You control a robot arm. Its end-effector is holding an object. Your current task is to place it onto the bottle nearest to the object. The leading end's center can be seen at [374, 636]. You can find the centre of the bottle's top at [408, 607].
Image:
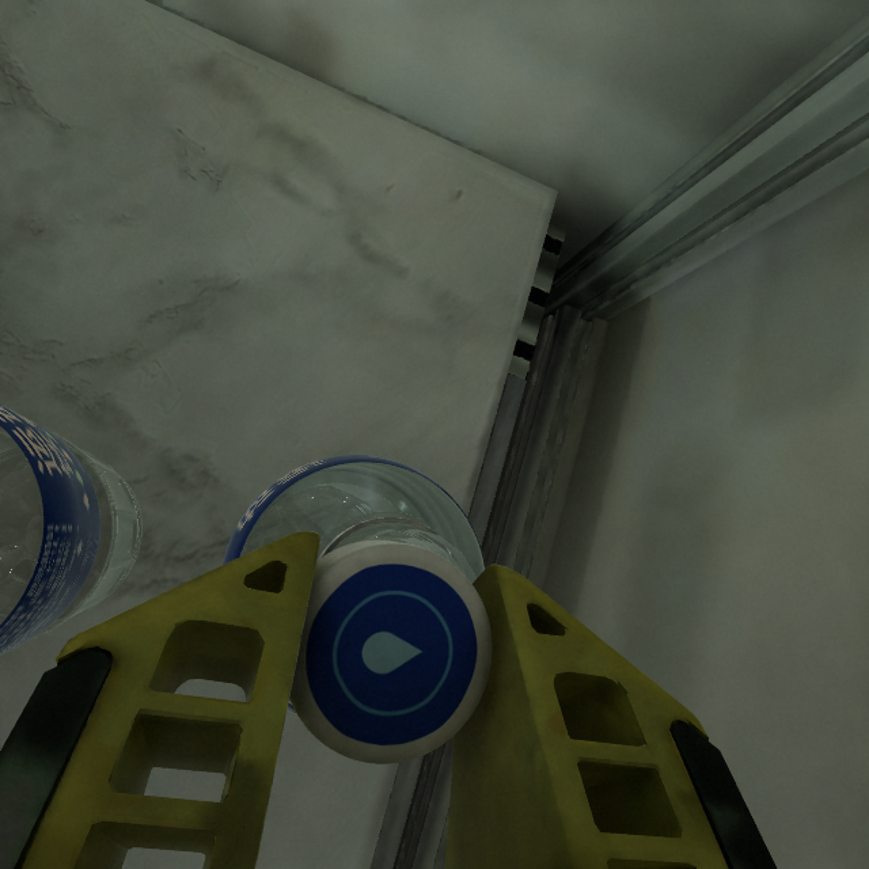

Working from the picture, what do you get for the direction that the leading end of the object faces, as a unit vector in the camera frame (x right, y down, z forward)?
[-0.26, 0.14, 0.95]
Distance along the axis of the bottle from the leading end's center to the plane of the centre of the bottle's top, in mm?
Hard to tell from nearly end-on: probably 0 to 7 mm. A side view would help.
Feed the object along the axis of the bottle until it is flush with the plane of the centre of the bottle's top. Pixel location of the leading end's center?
[372, 635]
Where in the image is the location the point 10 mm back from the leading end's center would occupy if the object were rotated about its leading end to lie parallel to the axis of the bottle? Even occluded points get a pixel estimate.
[387, 646]
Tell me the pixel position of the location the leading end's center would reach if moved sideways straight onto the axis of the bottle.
[410, 608]
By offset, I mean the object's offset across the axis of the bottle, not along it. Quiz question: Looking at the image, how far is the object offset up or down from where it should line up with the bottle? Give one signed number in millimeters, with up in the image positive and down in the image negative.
-4.2 mm
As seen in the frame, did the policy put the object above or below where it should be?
Below
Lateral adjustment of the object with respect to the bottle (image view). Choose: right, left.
Right
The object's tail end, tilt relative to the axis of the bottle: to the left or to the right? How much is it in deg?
left, 1 deg
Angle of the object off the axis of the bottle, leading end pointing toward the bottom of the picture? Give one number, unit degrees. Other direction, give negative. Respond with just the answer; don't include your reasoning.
0
